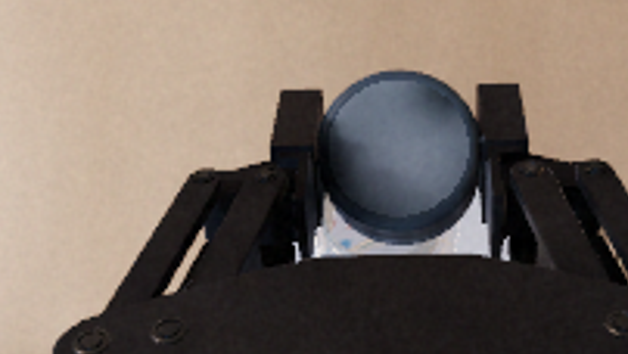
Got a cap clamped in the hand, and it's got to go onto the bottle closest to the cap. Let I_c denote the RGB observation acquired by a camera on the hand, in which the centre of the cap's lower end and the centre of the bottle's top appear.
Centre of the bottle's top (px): (379, 204)
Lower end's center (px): (401, 168)
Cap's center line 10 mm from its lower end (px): (399, 156)
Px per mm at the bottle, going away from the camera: 4.8
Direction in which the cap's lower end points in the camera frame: [0.07, 0.21, 0.98]
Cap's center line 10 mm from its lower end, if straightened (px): (399, 151)
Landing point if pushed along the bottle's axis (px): (402, 178)

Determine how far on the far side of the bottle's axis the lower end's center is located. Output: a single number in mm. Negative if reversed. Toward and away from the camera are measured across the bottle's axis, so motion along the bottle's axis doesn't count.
4.7

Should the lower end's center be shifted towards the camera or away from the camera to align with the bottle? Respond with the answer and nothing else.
Towards

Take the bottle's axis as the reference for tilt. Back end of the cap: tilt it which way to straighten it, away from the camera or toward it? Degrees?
Away from the camera, 6°

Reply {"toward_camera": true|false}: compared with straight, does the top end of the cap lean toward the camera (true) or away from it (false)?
{"toward_camera": true}
